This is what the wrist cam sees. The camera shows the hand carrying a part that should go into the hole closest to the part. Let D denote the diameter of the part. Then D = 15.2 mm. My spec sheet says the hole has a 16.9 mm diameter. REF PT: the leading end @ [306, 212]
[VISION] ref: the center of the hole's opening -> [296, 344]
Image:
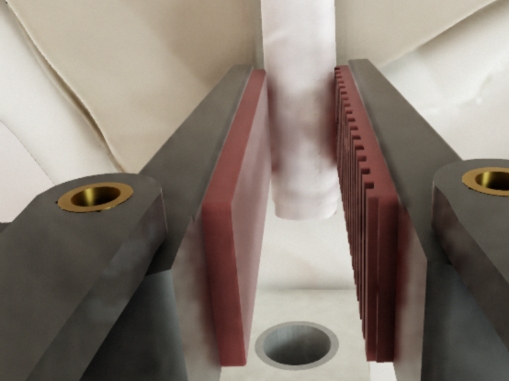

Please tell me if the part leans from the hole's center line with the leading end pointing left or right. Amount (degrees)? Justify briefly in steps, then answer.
Leading end at [306, 212]
30 mm back along its center line: [300, 77]
If it were straight, that would be at [301, 78]
The difference has a component of 0.5 px left
At about 4.76 px/mm, that's 0.5 / 4.76 = 0.1 mm
Its rear end leans asin(0.1 / 30) = 0° that way
Answer: 0°
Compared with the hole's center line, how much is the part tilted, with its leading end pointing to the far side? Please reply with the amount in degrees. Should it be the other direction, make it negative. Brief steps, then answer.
If it were straight, the part would be seen about 68° from end-on
It's seen about 75° from end-on
Its rear end leans 75 - 68 = 7° to the far side, so its leading end points to the near side
Answer: -7
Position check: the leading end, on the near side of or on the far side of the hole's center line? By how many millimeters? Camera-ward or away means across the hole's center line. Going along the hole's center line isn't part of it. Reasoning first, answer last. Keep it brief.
Leading end at [306, 212], hole at [296, 344]
Gap along the axis ≈ 34.7 mm
Pushed straight in, it lands at [310, 344]
Its miss has a component of 0.7 px to the near side
Scale that way ≈ 2.37 px/mm
Offset = 0.7 / 2.37 = 0.3 mm
Answer: near side, 0.3 mm
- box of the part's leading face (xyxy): [274, 205, 337, 221]
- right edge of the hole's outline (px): [331, 342]
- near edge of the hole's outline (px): [297, 365]
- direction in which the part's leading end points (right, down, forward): [0.04, 0.97, 0.23]
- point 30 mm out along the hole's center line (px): [291, 232]
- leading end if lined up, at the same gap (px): [291, 213]
